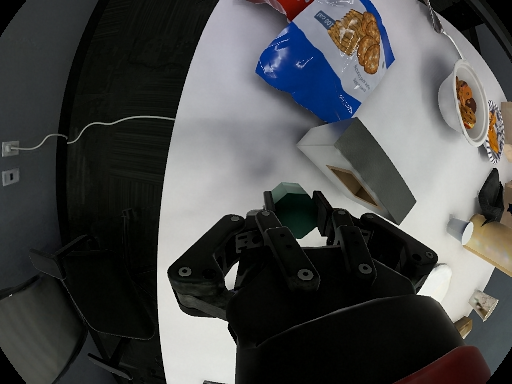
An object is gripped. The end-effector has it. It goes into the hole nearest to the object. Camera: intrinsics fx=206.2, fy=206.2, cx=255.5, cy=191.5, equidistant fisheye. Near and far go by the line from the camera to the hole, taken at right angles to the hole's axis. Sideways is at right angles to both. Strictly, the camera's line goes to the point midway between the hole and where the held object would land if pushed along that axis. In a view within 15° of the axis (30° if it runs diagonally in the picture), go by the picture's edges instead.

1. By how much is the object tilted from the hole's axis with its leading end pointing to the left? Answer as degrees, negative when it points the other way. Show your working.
Leading end at (308, 194)
30 mm back along its center line: (280, 217)
If it were straight, that would be at (283, 220)
The difference has a component of 4.9 px to the left
At about 1.17 px/mm, that's 4.9 / 1.17 = 4.2 mm
Its rear end leans asin(4.2 / 30) = 8° that way, so its leading end points to the right
Answer: -8
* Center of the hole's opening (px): (353, 186)
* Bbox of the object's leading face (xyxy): [296, 181, 321, 210]
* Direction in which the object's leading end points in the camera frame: [0.75, -0.64, -0.17]
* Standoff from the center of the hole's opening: 36.0 mm
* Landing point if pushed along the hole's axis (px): (335, 163)
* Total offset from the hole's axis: 33.4 mm
